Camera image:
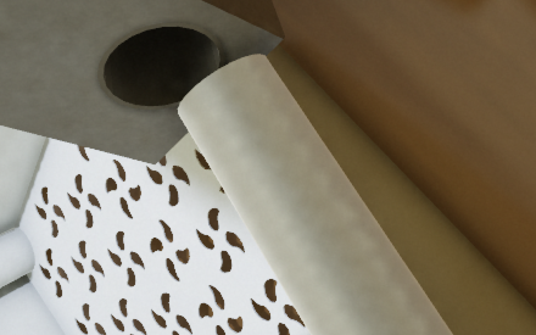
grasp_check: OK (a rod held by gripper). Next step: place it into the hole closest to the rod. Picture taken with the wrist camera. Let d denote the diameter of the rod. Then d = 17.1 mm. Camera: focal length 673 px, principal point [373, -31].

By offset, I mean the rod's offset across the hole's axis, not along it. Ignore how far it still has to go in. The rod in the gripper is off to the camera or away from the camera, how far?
Away from the camera, 2.6 mm.

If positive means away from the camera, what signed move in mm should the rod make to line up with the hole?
-2.6 mm
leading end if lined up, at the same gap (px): [167, 89]
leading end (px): [223, 85]
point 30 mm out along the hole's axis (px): [190, 224]
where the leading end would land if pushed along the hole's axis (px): [218, 65]
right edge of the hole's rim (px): [219, 54]
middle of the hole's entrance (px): [163, 68]

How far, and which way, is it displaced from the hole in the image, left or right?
9.0 mm right

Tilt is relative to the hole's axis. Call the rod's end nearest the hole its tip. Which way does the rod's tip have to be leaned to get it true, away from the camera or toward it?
Away

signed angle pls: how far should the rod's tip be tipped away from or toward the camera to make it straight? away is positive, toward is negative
+21°
